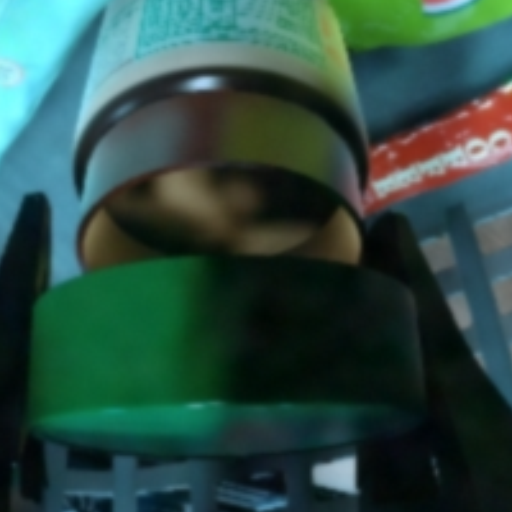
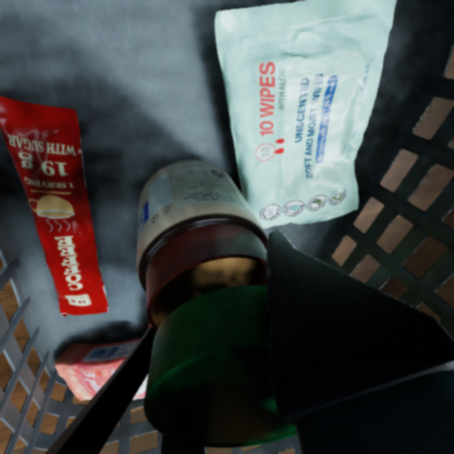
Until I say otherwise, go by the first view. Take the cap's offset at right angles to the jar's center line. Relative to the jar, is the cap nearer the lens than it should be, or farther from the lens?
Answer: Nearer
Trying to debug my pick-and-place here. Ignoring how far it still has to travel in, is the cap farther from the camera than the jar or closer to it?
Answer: Closer
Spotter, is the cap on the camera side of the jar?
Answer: Yes
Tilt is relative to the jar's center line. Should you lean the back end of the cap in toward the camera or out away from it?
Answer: toward
